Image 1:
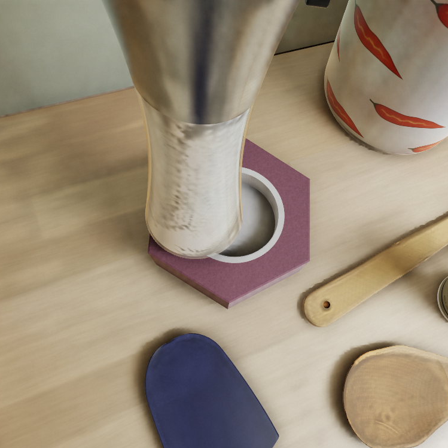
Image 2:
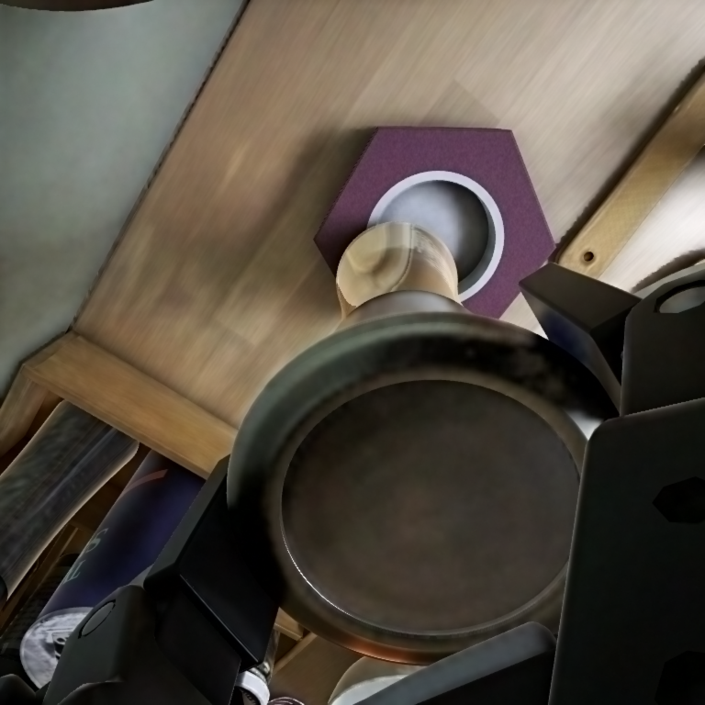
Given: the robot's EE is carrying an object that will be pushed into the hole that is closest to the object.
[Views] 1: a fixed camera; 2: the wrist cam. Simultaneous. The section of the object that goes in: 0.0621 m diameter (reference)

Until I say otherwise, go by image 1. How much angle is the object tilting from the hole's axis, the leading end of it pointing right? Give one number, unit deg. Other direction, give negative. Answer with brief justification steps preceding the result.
Leading end at [195, 214]
50 mm back along its center line: [196, 176]
If it were straight, that would be at [190, 184]
The difference has a component of 5.2 px right
At about 1.91 px/mm, that's 5.2 / 1.91 = 2.7 mm
Its rear end leans asin(2.7 / 50) = 3° that way, so its leading end points left
=> -3

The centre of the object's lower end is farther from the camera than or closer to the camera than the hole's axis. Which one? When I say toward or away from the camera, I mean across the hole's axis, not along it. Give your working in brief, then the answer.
Image 1: leading end at [195, 214], hole at [234, 213]
Image 2: leading end at [396, 283], hole at [433, 243]
Let g be the gap along the axis, d the offset away from image 1's camera, and s the offset to the right in image 1
s ≈ -25.7 mm
In image 1 it looks -4.6 mm out along the axis: 0.33 g + 0.94 d + 0.13 s = -4.6
In image 2 it looks 10.2 mm out along the axis: 0.25 g - 0.96 d - 0.11 s = 10.2
Solving: g = 10.4 mm, d = -5.0 mm
=> Closer

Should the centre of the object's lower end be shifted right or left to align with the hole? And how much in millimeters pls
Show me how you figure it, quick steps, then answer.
Leading end at [195, 214], hole at [234, 213]
Gap along the axis ≈ 10.3 mm
Pushed straight in, it lands at [196, 219]
Its miss has a component of 38.1 px left
Scale that way ≈ 1.48 px/mm
Offset = 38.1 / 1.48 = 25.7 mm
=> Right, 25.7 mm

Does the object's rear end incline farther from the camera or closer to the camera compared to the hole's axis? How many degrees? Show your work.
Leading end at [195, 214]
50 mm back along its center line: [196, 176]
If it were straight, that would be at [190, 184]
The difference has a component of 8.4 px farther from the camera
At about 1.71 px/mm, that's 8.4 / 1.71 = 4.9 mm
Its rear end leans asin(4.9 / 50) = 6° that way, so its leading end points closer to the camera
=> Farther, 6 degrees
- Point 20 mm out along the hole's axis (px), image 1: [235, 202]
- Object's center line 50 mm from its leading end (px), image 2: [399, 306]
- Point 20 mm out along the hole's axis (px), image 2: [437, 253]
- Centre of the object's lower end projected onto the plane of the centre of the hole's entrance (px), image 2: [395, 277]

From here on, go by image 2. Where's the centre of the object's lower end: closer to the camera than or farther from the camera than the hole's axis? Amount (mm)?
Farther, 12.1 mm

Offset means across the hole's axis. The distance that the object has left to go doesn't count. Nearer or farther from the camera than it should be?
farther
